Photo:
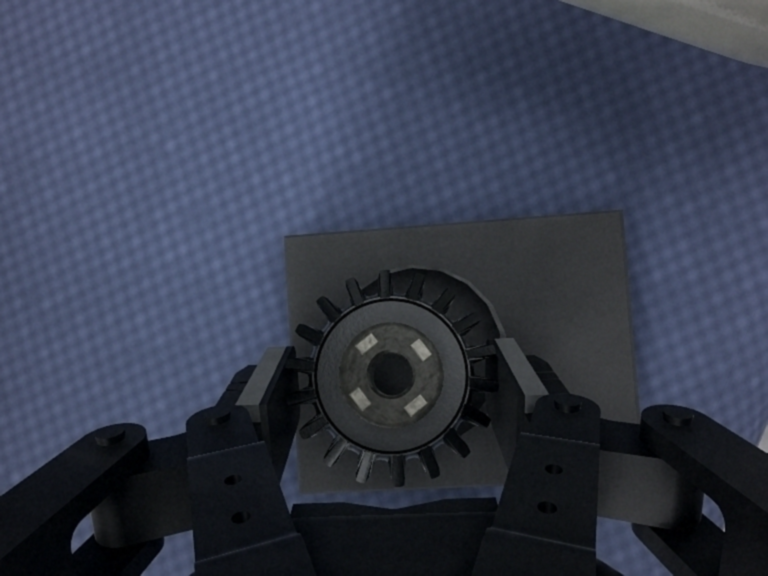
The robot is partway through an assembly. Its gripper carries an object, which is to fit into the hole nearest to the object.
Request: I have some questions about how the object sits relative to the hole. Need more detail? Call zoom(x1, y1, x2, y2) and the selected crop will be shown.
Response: zoom(180, 120, 620, 560)
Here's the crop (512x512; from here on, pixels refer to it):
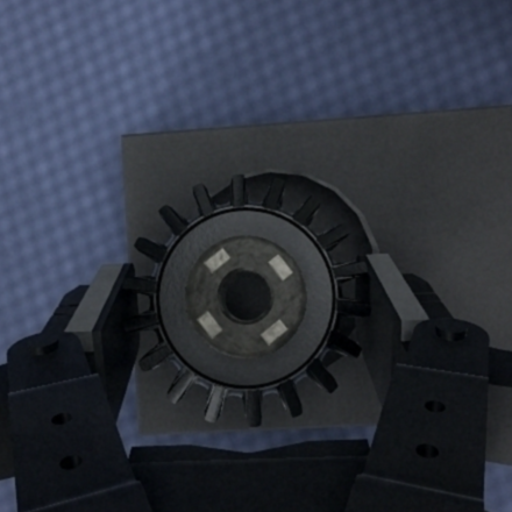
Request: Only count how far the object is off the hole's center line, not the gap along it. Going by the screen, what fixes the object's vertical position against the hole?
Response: Bring it higher
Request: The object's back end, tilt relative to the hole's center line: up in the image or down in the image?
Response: up
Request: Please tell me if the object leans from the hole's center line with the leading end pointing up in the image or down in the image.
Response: down
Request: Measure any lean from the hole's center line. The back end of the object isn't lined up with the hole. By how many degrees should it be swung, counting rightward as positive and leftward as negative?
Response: -3°
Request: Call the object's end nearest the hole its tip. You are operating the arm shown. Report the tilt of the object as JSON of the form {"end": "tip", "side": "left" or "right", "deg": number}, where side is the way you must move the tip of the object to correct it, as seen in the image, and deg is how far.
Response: {"end": "tip", "side": "right", "deg": 3}
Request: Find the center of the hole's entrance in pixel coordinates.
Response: (274, 273)
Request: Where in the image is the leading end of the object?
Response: (246, 299)
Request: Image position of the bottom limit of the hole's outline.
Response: (275, 380)
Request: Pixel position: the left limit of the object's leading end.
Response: (136, 297)
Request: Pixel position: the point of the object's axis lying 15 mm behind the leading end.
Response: (245, 296)
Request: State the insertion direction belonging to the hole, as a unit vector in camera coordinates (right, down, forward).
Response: [0.08, 0.03, 1.00]
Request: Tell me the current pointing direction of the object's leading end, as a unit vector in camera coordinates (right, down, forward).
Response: [0.02, 0.18, 0.98]
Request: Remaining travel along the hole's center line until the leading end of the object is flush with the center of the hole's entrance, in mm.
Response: Can't tell exactly from nearly end-on: probably 5 to 23 mm. A look from the side would help.
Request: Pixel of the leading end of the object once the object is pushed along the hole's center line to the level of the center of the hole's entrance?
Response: (248, 294)
